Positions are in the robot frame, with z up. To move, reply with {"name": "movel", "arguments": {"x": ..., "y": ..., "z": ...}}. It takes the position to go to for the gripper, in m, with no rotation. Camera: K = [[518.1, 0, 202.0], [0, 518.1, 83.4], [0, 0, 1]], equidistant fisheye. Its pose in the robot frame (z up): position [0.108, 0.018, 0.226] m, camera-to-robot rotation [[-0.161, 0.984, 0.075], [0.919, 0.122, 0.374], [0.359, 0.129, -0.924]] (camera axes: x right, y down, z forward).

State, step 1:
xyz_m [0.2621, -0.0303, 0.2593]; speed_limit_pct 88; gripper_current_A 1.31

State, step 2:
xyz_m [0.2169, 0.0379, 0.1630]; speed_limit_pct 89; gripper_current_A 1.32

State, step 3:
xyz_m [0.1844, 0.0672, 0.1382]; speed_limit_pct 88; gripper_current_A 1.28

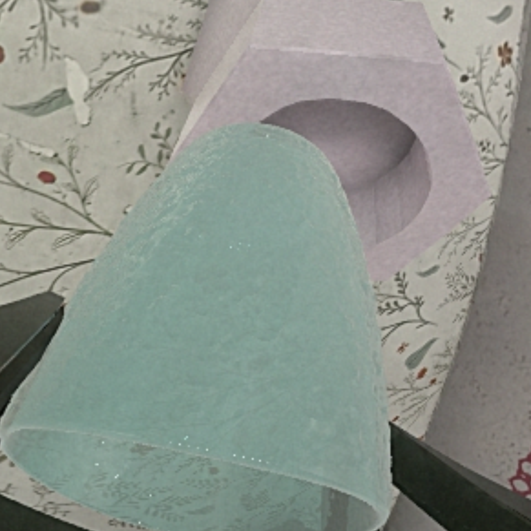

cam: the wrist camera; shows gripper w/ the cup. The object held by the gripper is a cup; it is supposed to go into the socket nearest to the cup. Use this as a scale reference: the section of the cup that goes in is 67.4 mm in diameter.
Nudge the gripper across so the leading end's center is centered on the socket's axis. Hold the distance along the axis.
{"name": "movel", "arguments": {"x": 0.1885, "y": 0.0895, "z": 0.1492}}
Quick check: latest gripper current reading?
1.28 A
